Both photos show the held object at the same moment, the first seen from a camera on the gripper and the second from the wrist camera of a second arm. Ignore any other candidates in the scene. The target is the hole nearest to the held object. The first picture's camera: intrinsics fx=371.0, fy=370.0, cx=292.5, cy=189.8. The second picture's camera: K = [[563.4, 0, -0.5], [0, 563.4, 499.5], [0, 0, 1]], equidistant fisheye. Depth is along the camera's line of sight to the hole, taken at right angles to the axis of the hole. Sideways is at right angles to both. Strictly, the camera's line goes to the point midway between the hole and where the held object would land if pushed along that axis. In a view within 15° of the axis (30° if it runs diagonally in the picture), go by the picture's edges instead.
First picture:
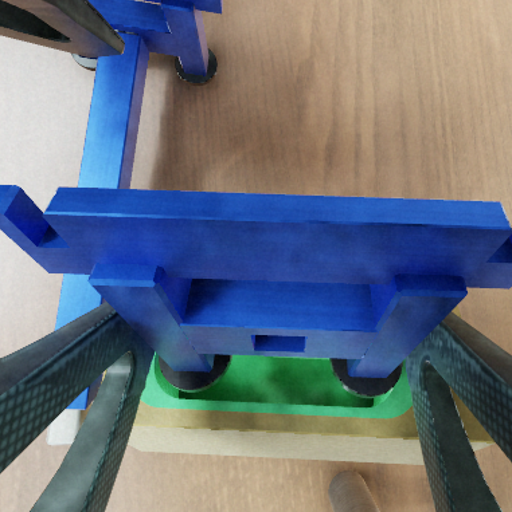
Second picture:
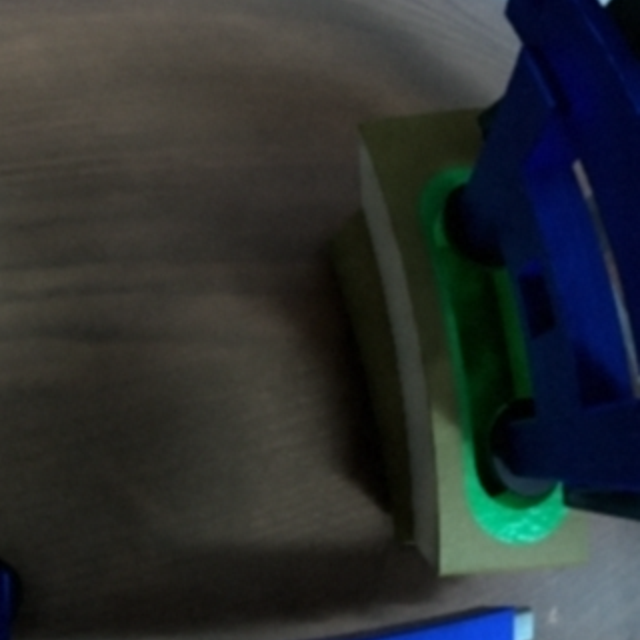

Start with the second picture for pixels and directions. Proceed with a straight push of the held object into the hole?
No. Tilt the held object's back end 3° toward the camera, pivoting on its leading end. Move the held object 1.6 mm down in the image. Then guide it straight in.
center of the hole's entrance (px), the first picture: (275, 359)
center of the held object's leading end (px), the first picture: (281, 356)
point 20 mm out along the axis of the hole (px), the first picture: (274, 336)
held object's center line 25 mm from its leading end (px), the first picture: (280, 330)
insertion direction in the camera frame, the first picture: [-0.02, 0.67, 0.75]
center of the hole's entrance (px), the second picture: (505, 345)
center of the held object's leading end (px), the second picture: (508, 334)
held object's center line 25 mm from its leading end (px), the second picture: (545, 309)
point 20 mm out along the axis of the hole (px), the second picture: (528, 328)
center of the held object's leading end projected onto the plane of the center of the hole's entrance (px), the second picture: (504, 337)
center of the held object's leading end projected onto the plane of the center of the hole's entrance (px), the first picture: (281, 360)
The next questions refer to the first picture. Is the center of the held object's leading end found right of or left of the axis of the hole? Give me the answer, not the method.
right
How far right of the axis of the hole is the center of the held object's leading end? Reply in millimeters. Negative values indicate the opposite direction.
1.8
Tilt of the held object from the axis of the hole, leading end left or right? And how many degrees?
0°
